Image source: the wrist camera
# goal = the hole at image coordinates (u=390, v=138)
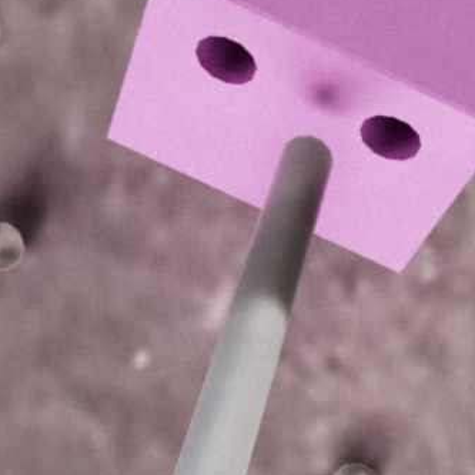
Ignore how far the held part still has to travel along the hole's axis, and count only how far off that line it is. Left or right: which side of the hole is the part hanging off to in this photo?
left

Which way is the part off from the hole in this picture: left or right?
left

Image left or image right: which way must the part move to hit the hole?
Image right

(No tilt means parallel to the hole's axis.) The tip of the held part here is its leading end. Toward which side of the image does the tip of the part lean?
Left

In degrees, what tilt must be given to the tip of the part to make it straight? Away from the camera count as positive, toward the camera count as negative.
-11°

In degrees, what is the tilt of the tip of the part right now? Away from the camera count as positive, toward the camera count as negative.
+11°

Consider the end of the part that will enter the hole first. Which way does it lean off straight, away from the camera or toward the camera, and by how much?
Away from the camera, 11°

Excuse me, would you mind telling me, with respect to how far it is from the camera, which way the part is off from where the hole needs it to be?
Too near the camera

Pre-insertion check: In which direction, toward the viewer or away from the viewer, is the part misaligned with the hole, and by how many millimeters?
Toward the viewer, 1.6 mm

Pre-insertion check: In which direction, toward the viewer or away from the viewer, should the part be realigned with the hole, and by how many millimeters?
Away from the viewer, 1.6 mm
